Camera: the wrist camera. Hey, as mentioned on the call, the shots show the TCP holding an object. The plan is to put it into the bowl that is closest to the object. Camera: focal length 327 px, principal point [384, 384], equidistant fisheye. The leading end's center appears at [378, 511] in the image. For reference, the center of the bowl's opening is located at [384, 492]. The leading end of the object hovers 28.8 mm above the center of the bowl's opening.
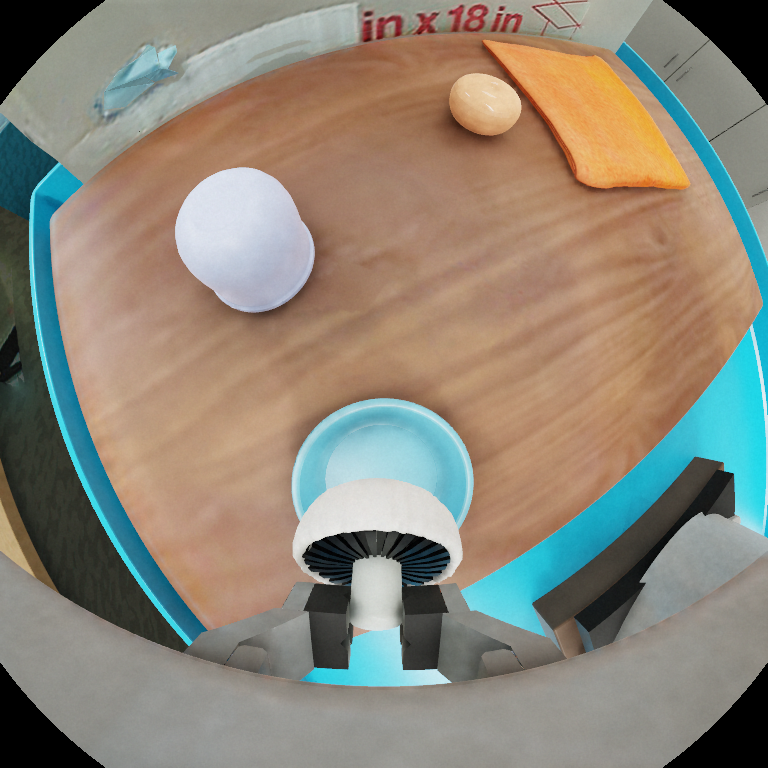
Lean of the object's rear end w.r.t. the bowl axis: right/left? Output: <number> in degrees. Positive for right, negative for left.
-9
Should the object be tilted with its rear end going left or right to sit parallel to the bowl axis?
right
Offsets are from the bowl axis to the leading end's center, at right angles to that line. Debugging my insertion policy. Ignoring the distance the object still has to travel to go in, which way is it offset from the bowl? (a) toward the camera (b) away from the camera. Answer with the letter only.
a
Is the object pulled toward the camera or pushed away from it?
pulled
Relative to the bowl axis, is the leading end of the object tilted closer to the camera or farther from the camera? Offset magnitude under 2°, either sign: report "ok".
closer
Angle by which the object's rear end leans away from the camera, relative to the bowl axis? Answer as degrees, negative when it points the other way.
+33
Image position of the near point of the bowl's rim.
[369, 408]
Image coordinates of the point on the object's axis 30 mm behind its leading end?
[376, 606]
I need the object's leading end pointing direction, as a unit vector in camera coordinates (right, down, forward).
[0.01, -0.55, 0.83]
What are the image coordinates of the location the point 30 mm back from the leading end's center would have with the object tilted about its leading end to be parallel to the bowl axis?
[386, 562]
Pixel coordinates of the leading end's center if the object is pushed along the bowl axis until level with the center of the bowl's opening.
[374, 483]
